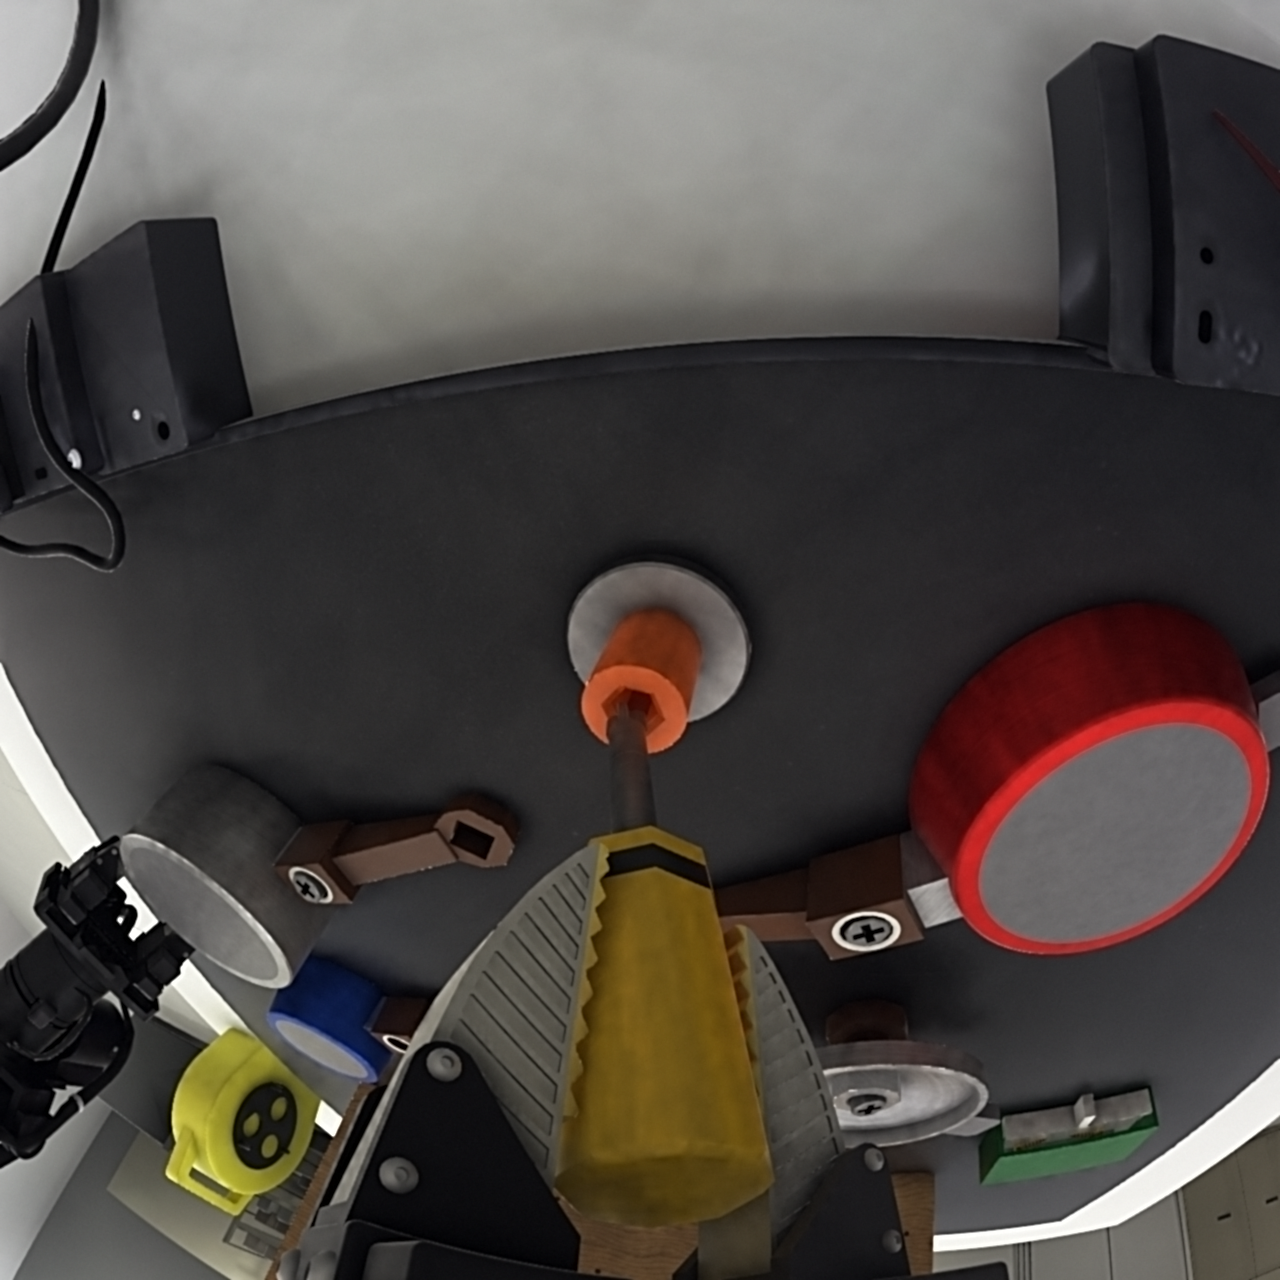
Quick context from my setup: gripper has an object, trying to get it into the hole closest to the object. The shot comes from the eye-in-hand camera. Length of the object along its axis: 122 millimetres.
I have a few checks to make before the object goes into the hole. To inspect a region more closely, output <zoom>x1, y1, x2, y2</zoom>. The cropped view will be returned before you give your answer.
<zoom>550, 620, 700, 770</zoom>
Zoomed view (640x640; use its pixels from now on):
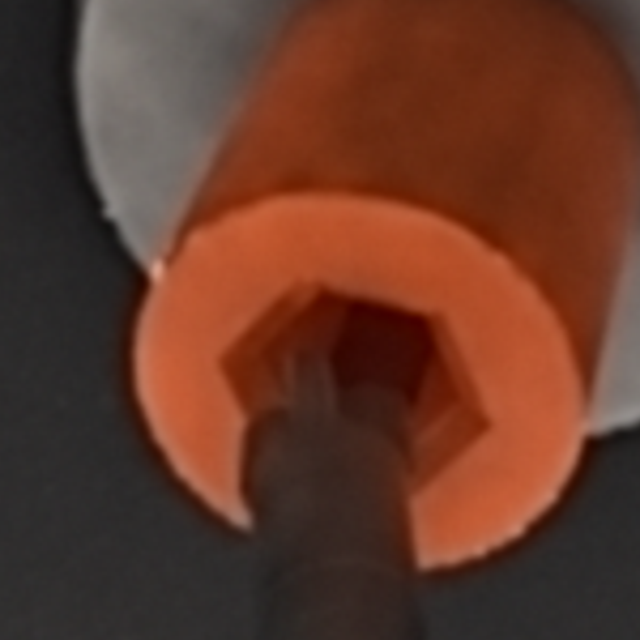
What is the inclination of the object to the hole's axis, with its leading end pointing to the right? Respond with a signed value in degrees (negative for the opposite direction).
-11
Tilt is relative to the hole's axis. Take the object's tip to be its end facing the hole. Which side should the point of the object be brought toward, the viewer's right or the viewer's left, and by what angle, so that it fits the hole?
The viewer's right, 11°
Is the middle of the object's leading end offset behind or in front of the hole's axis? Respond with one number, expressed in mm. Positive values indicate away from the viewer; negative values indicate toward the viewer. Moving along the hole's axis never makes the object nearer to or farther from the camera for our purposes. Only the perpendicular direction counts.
0.5
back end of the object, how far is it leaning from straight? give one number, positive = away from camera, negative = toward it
-14°
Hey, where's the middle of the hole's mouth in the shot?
[354, 392]
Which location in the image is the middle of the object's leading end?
[322, 408]
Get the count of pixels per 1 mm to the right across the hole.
16.6
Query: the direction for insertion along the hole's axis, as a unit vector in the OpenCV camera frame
[0.20, -0.49, 0.85]
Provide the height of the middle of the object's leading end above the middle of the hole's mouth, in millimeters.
1.9
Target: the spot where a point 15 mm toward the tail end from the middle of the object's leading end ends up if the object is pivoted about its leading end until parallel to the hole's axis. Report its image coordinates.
[263, 564]
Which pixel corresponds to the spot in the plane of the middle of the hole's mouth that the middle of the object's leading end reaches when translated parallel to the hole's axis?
[329, 390]
